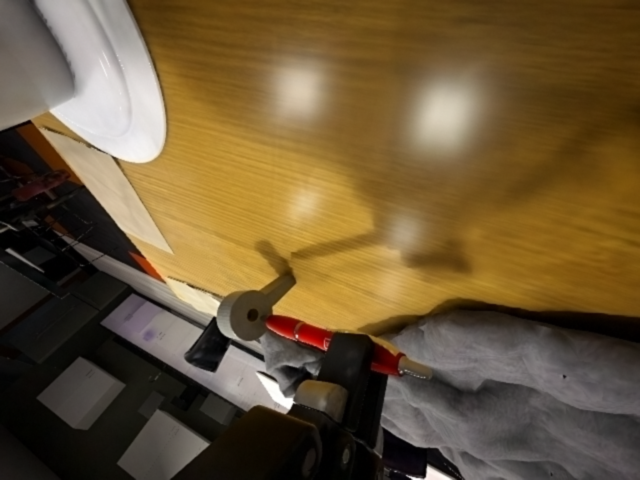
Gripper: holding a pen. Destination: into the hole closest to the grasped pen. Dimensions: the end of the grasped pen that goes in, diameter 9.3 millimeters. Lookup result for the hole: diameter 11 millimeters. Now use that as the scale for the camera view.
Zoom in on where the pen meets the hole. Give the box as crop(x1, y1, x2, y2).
crop(210, 260, 310, 360)
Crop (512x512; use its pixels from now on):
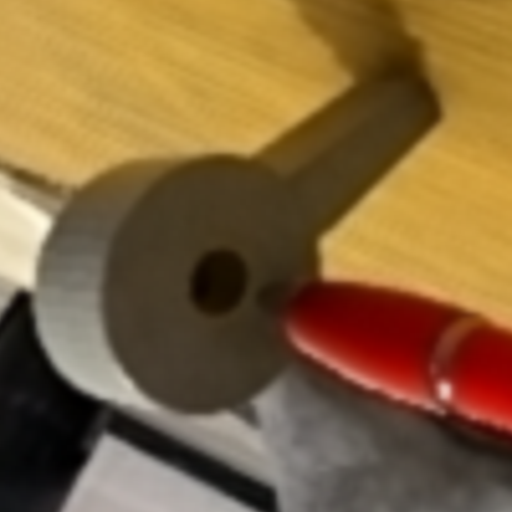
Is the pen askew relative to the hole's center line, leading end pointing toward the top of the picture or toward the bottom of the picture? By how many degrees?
6° up
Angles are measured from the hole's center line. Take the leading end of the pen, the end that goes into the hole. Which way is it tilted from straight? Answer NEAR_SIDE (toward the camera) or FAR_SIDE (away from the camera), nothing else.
FAR_SIDE
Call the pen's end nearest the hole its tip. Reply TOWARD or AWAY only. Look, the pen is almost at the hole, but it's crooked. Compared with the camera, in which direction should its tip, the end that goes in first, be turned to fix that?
TOWARD
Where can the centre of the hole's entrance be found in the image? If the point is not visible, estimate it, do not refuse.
(220, 282)
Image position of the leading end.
(267, 297)
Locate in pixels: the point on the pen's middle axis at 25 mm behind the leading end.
(353, 326)
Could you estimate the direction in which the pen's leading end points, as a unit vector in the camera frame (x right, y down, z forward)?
[-0.68, 0.07, 0.73]
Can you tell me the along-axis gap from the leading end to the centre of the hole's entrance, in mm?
11.9
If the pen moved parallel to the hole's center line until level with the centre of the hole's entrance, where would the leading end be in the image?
(226, 293)
